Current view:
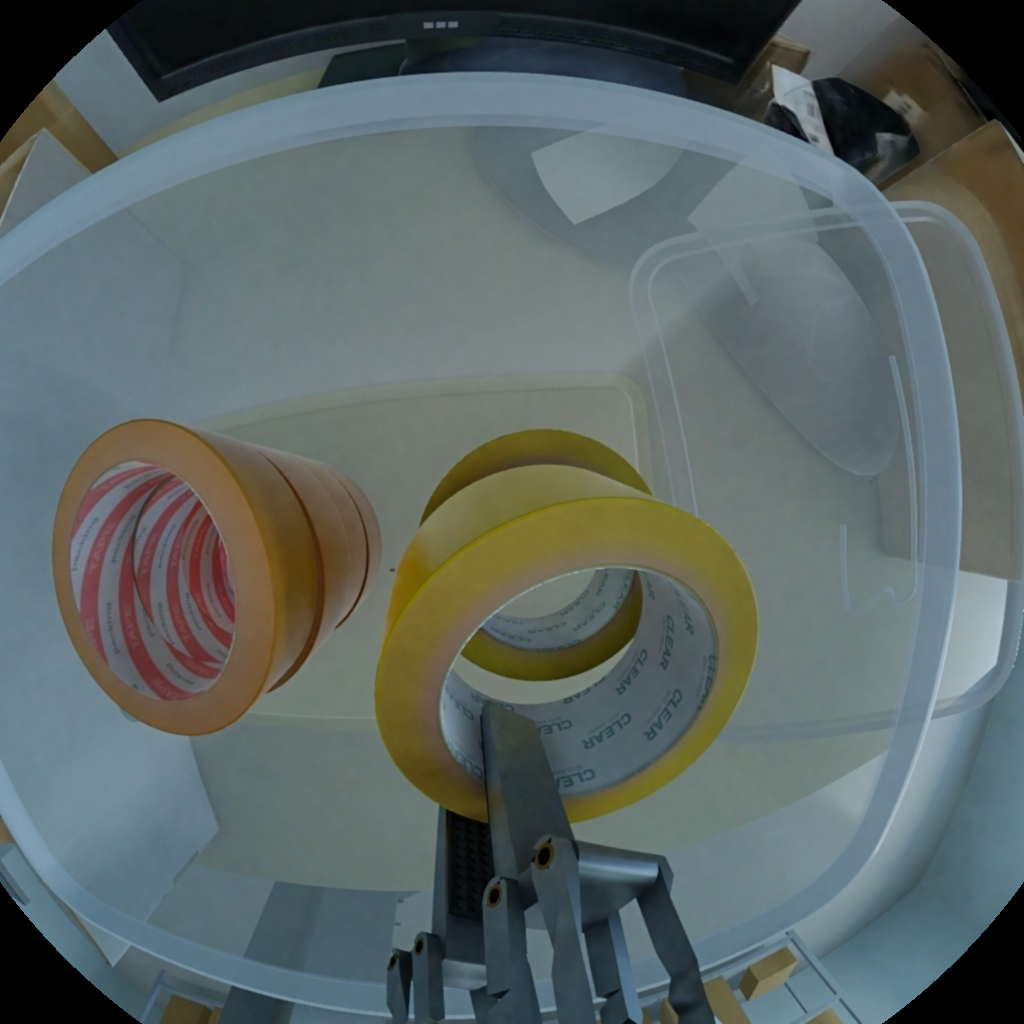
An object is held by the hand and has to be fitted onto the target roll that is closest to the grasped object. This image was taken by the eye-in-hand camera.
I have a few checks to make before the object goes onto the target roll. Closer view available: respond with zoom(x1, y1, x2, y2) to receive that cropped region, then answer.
zoom(310, 360, 830, 880)
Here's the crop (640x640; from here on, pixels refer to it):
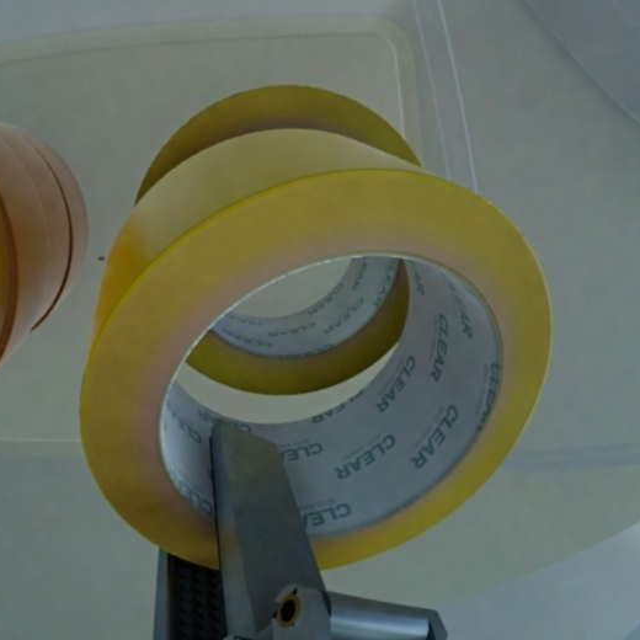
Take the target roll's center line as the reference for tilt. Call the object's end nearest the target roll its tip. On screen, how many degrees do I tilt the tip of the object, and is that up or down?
11°, down
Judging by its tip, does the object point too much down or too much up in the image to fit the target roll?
up
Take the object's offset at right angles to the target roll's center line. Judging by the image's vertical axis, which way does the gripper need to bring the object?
Up
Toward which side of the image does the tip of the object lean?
Left
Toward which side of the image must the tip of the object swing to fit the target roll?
Right
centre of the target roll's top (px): (292, 246)
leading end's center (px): (285, 311)
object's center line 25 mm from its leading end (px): (305, 349)
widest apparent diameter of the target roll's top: 315 px
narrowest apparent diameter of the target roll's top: 305 px
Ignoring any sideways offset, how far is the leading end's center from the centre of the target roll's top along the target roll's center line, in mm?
Hard to tell when looking along the axis: probably 18 to 38 mm. A look from the side would settle it.
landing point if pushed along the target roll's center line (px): (275, 296)
